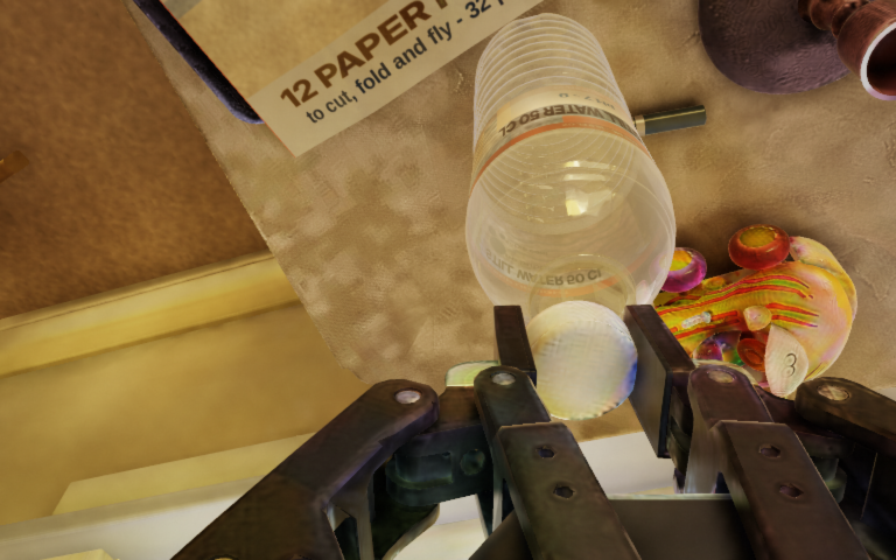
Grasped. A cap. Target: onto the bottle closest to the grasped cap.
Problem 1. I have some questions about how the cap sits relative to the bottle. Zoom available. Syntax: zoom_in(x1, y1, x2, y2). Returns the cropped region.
zoom_in(450, 220, 670, 440)
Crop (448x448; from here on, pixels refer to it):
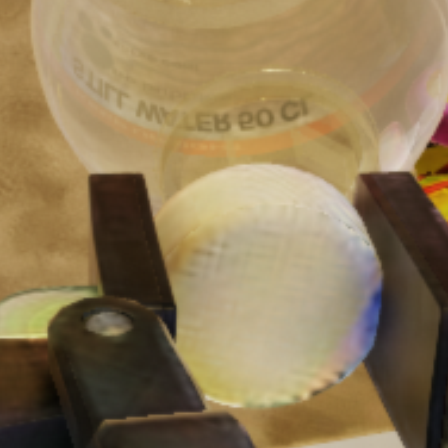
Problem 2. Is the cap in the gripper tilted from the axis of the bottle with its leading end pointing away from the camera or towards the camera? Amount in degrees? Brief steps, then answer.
If it were straight, the cap would be seen about 44° from end-on
It's seen about 32° from end-on
Its back end leans 44 - 32 = 12° towards the camera, so its leading end points away from the camera
Answer: 12° away
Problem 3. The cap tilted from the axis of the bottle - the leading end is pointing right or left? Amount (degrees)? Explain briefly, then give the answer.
Leading end at (252, 267)
10 mm back along its center line: (266, 310)
If it were straight, that would be at (260, 326)
The difference has a component of 7.9 px right
At about 8.57 px/mm, that's 7.9 / 8.57 = 0.9 mm
Its back end leans asin(0.9 / 10) = 5° that way, so its leading end points left
Answer: 5° left
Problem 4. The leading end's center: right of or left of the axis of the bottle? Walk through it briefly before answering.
Leading end at (252, 267), bottle at (277, 227)
Gap along the axis ≈ 6.4 mm
Pushed straight on, it lands at (246, 233)
Its miss has a component of 31.0 px left
Scale that way ≈ 7.93 px/mm
Offset = 31.0 / 7.93 = 3.9 mm
Answer: Left
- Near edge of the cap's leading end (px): (231, 165)
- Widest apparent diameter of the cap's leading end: 237 px
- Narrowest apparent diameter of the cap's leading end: 200 px
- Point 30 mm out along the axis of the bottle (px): (310, 409)
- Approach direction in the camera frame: [0.04, -0.61, 0.79]
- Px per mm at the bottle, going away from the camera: 5.8
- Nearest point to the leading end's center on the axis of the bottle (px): (283, 262)
